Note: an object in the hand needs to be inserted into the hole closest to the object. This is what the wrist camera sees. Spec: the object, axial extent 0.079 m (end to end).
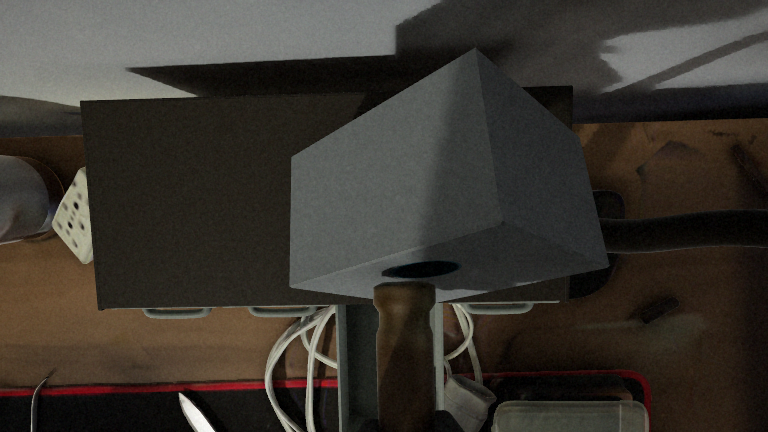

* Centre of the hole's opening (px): [425, 270]
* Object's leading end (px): [403, 281]
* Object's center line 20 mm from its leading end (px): [408, 369]
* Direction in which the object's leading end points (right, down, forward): [-0.05, -0.98, 0.17]
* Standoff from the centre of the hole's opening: 3 mm
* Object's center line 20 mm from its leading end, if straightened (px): [410, 370]
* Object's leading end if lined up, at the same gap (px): [426, 281]
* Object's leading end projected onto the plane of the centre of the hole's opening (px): [403, 269]

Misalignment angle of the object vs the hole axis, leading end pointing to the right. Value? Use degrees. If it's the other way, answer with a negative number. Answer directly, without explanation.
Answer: 1

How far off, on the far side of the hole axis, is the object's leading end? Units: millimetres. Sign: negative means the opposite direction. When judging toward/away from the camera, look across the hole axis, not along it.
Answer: -2

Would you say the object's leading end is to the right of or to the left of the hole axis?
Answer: Left

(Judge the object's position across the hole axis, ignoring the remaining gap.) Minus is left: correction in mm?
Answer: 5 mm

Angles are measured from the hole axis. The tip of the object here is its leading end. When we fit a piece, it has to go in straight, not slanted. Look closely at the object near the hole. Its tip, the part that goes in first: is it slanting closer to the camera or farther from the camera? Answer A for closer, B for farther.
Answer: A

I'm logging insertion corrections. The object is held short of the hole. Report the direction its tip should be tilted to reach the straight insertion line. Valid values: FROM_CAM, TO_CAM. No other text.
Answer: FROM_CAM
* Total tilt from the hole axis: 11 degrees
